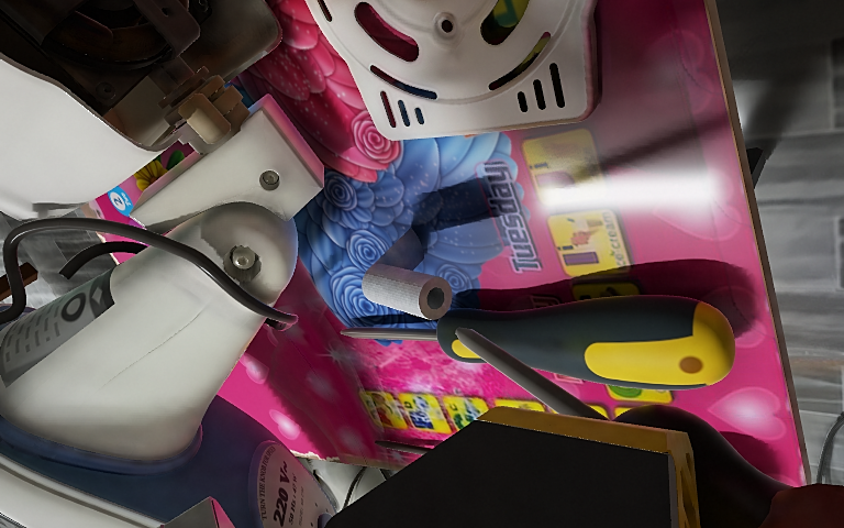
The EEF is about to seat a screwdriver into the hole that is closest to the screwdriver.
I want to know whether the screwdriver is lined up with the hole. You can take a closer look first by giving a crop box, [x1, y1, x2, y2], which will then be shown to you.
[370, 260, 520, 410]
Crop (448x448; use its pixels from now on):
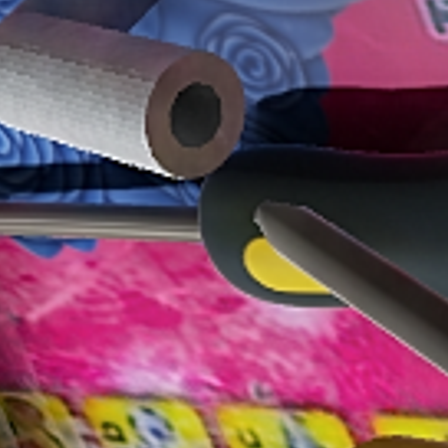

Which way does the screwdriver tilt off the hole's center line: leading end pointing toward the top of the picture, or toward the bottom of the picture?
up

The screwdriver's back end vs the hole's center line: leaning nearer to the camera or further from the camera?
nearer

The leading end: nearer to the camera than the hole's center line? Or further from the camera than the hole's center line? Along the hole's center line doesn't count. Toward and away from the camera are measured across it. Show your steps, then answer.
Leading end at (266, 213), hole at (196, 115)
Gap along the axis ≈ 18.7 mm
Pushed straight in, it lands at (169, 182)
Its miss has a component of 6.6 px nearer to the camera
Scale that way ≈ 6.01 px/mm
Offset = 6.6 / 6.01 = 1.1 mm
=> nearer

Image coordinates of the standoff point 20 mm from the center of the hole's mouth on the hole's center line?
(301, 143)

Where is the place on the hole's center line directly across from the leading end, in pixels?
(294, 141)

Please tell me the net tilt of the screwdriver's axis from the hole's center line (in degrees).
13 deg
